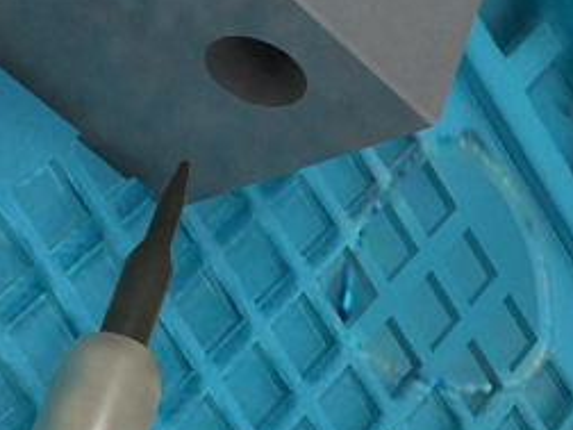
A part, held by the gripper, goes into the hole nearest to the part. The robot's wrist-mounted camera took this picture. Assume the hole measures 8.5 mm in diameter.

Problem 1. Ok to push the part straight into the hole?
No. Swing the part's tail end 3° left and 5° away from the camera, pivoting on its leading end. Move the part 2.1 mm right and 2.1 mm towards the camera. Then guide it straight in.

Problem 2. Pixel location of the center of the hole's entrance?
(255, 72)

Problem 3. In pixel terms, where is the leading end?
(185, 163)

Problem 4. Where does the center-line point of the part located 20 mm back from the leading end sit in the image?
(108, 380)

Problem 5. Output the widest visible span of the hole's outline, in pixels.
109 px

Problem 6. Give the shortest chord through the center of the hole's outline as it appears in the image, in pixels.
62 px

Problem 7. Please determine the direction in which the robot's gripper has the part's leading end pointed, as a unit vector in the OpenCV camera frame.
[0.31, -0.76, 0.57]

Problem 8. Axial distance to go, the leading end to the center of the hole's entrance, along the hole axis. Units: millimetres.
8.9 mm

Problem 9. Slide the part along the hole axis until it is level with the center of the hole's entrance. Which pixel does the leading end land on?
(223, 75)
